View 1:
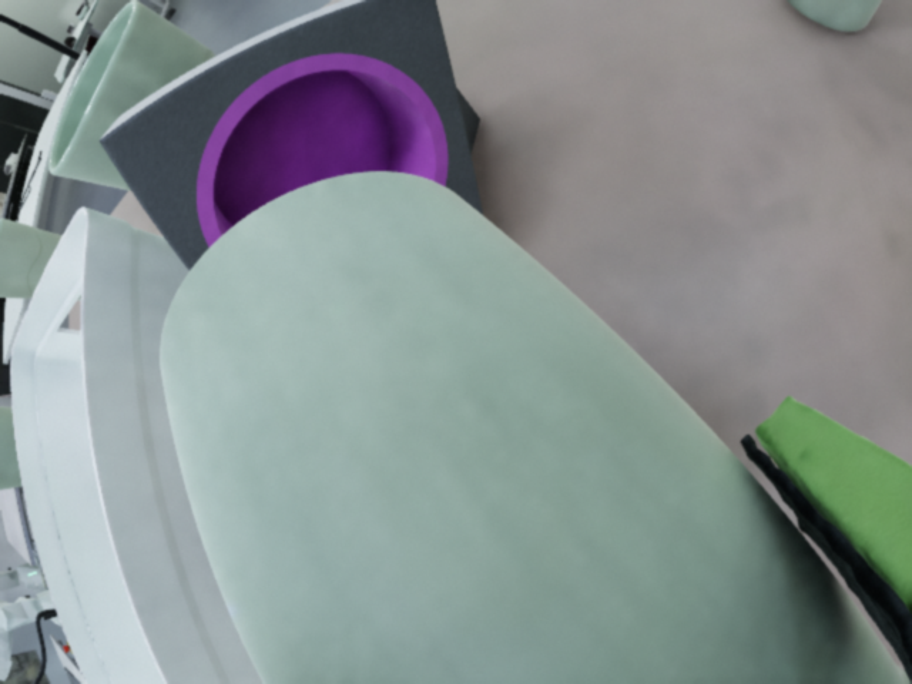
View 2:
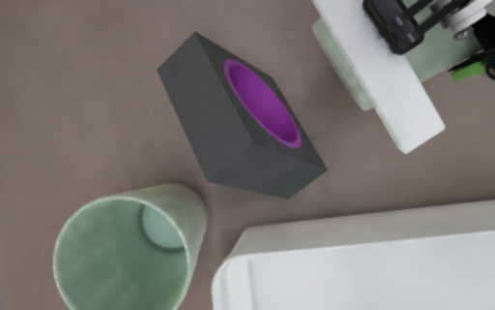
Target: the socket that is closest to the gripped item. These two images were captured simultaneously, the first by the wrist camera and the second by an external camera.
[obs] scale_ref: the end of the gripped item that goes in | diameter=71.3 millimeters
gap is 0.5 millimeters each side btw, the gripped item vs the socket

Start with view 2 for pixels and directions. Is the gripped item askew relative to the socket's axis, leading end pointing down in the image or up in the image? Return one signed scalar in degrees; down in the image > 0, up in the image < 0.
-8.0
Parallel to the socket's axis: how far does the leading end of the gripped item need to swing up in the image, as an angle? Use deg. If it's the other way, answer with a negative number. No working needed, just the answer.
-8.0
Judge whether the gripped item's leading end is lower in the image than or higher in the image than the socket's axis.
lower
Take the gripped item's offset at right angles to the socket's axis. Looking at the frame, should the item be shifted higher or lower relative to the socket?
Higher
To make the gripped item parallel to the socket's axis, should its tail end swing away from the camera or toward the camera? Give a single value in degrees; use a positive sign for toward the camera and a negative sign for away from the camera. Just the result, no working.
11.6
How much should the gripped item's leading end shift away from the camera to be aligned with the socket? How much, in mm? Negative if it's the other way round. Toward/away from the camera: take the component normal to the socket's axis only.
13.7
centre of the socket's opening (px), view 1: (332, 188)
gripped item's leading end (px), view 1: (331, 321)
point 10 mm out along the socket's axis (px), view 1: (343, 199)
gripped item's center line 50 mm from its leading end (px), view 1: (484, 556)
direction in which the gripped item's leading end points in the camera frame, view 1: [-0.56, -0.73, 0.40]
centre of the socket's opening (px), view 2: (264, 102)
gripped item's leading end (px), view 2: (337, 69)
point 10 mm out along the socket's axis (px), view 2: (274, 94)
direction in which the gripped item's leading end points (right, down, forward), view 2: [-0.84, 0.52, 0.17]
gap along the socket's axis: 57.1 mm
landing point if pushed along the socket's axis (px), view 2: (273, 122)
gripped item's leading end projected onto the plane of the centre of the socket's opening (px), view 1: (269, 212)
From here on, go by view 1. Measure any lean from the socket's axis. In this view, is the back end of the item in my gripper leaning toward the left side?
No
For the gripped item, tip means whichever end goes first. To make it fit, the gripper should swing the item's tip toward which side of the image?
Right
